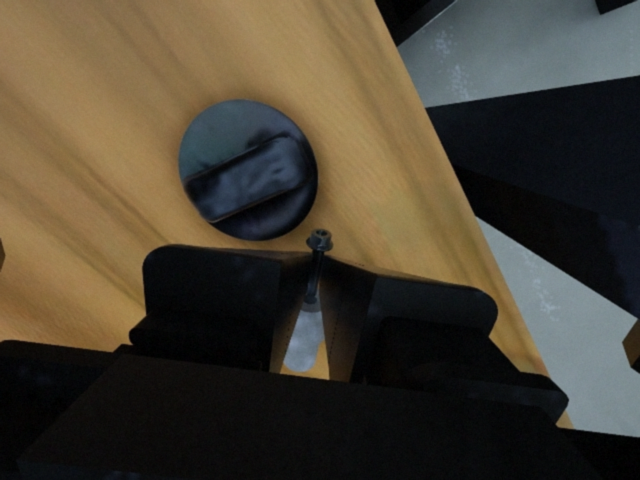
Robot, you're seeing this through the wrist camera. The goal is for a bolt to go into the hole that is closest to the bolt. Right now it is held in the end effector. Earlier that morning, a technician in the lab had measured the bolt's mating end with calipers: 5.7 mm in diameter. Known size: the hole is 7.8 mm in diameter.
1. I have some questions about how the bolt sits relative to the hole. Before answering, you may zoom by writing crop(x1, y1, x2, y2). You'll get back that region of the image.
crop(260, 240, 360, 340)
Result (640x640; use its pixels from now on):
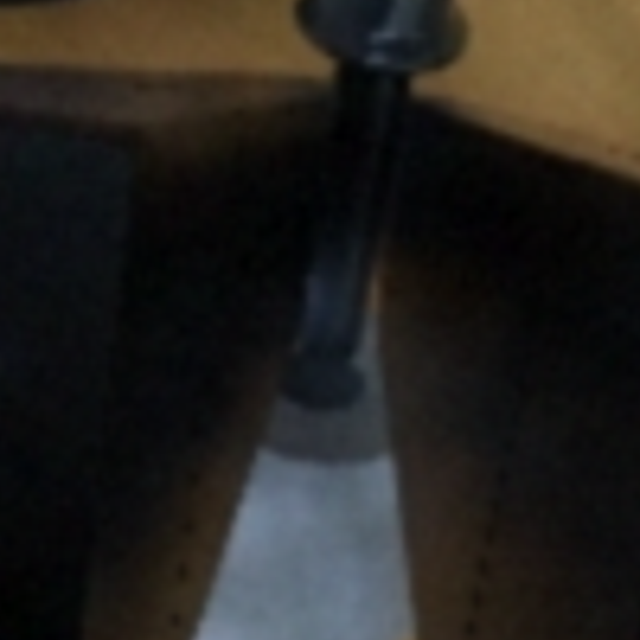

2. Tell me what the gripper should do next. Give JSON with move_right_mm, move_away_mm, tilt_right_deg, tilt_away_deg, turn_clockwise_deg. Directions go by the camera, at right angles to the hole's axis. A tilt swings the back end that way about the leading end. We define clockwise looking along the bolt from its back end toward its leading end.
{"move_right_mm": -0.3, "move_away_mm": -1.9, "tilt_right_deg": 0, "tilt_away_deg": 3, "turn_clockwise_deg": 0}

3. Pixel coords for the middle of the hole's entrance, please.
(317, 379)

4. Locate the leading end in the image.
(328, 340)

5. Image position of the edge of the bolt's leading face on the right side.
(362, 346)

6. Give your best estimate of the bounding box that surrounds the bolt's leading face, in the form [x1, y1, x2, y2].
[294, 317, 362, 364]

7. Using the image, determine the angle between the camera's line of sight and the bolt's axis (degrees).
50°

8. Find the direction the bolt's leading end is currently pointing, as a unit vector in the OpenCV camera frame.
[-0.15, 0.87, 0.47]

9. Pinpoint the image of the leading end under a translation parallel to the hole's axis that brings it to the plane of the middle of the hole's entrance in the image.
(323, 365)
